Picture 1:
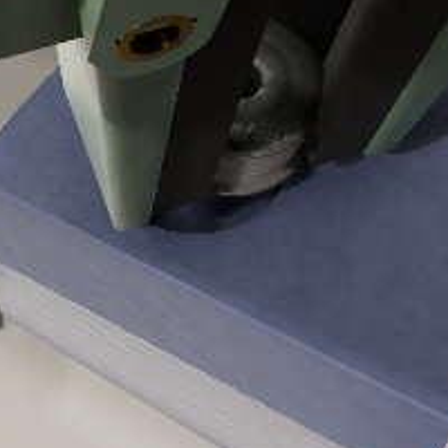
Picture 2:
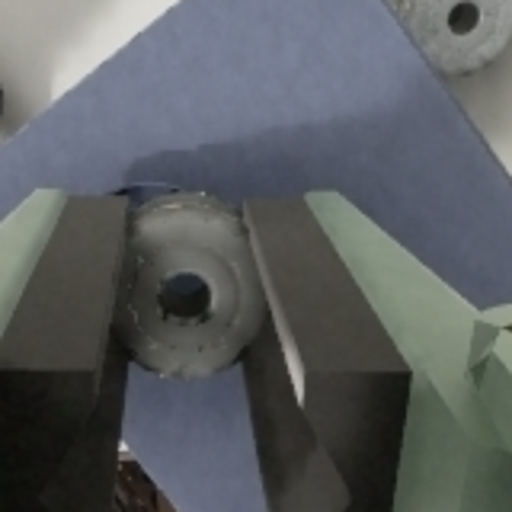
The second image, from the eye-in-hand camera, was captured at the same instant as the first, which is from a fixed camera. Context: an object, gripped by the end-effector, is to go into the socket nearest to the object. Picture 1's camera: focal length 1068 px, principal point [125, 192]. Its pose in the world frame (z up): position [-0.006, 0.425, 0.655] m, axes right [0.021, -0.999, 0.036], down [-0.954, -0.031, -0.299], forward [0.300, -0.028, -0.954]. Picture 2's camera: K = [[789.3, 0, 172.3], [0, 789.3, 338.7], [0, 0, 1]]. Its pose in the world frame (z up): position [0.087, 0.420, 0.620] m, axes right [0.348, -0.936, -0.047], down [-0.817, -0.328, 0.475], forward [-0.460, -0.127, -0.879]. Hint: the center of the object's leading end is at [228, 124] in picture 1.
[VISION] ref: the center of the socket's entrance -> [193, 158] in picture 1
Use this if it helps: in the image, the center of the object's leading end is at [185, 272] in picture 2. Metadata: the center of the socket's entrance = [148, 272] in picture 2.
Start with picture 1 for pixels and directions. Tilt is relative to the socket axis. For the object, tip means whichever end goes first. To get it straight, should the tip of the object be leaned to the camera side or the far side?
Lean it 11° to the camera side.

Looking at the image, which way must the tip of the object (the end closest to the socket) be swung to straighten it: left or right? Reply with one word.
right

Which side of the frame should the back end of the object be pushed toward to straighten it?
Left

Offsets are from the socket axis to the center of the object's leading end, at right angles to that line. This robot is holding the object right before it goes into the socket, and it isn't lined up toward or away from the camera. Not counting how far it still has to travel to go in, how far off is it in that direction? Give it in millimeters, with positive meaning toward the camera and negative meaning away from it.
-2 mm

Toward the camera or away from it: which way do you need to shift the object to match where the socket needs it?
Toward
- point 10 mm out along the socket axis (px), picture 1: [195, 108]
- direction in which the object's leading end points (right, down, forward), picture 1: [-0.02, 0.45, 0.89]
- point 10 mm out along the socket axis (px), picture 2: [147, 276]
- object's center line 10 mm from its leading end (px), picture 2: [186, 293]
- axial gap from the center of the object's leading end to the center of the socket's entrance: 5 mm
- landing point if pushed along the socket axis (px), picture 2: [184, 270]
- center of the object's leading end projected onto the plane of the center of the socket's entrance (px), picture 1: [227, 146]
